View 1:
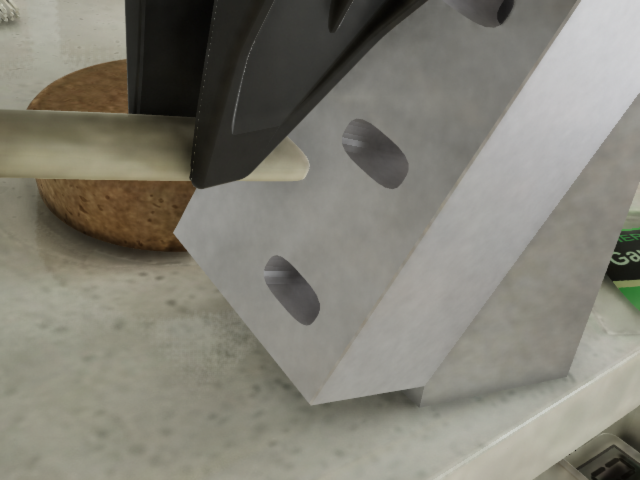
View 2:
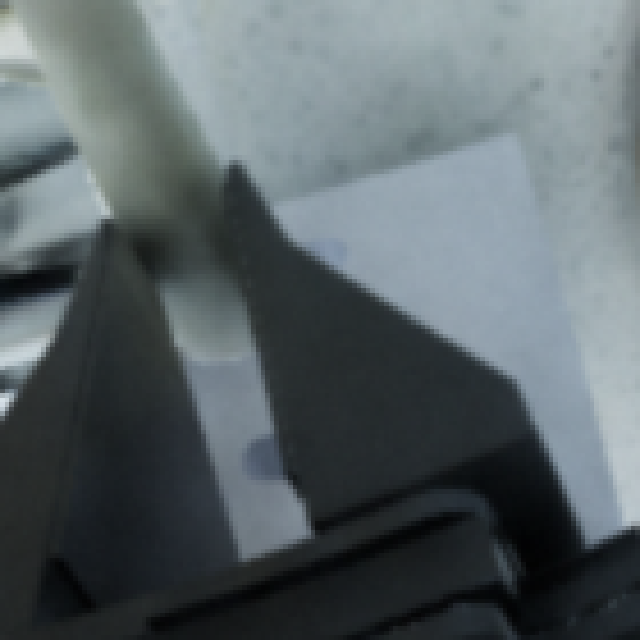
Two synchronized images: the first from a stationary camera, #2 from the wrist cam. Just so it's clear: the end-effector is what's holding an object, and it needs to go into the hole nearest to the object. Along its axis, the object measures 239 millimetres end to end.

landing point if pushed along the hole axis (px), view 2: (300, 435)
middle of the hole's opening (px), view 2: (305, 449)

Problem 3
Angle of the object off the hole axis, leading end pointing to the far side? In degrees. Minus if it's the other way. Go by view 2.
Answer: -6

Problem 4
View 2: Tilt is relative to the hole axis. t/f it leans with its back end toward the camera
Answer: false
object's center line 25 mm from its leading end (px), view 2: (187, 232)
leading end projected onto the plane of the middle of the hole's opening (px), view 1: (369, 165)
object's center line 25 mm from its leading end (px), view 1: (191, 148)
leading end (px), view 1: (289, 151)
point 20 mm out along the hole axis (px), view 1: (317, 141)
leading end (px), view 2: (246, 347)

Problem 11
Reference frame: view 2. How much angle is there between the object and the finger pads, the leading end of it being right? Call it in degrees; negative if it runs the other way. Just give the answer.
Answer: -4
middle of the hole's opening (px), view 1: (374, 153)

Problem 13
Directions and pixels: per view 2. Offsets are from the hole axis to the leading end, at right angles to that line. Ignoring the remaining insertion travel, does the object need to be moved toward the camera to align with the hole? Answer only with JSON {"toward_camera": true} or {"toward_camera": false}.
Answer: {"toward_camera": true}

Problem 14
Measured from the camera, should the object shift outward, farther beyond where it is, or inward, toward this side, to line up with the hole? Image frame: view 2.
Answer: Inward
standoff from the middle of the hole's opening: 27.3 mm

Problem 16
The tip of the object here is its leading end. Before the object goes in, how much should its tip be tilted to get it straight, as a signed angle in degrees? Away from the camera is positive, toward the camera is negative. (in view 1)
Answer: +3°

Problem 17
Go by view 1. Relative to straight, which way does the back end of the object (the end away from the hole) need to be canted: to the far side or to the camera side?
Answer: Camera side
